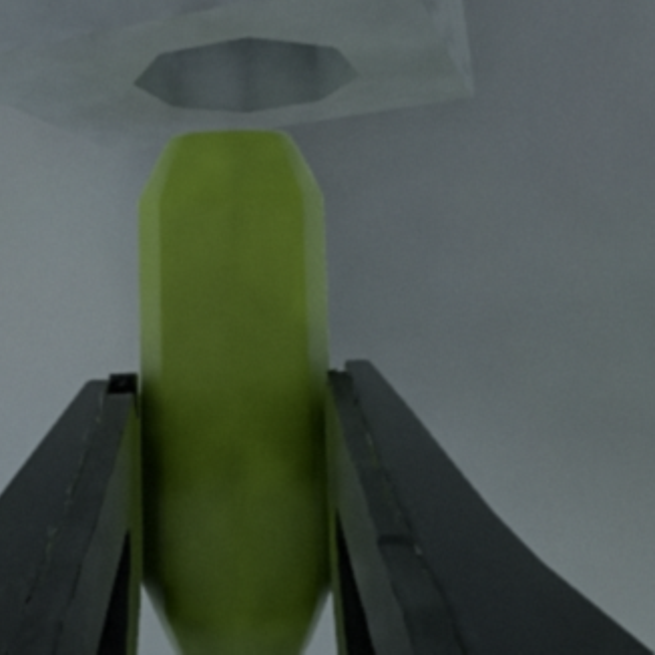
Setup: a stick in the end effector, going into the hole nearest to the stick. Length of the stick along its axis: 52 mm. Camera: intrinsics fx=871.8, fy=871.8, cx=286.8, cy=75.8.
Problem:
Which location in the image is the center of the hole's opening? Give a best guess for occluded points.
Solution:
(247, 79)
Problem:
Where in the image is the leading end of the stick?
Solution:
(229, 134)
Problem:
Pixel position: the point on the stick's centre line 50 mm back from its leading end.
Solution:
(242, 627)
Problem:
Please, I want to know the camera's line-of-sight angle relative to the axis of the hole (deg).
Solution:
71 degrees
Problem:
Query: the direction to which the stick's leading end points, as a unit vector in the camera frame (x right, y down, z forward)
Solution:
[-0.03, -0.99, 0.14]
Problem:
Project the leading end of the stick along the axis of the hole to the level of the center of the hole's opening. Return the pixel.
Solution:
(227, 85)
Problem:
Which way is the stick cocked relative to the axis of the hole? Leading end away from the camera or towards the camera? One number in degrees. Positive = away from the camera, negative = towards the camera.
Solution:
-11
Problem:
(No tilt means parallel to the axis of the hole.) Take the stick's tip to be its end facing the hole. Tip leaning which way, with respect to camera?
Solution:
Toward the camera.
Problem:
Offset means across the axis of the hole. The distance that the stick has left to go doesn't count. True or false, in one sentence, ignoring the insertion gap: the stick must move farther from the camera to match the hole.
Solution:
False, it must not move farther from the camera.
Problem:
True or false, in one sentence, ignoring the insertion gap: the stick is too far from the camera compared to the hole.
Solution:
True, it is too far from the camera.
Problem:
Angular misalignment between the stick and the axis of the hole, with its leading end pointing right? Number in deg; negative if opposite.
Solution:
1
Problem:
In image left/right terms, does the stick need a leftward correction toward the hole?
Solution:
No
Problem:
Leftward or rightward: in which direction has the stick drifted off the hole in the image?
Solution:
Leftward
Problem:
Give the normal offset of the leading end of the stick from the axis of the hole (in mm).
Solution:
2.8 mm
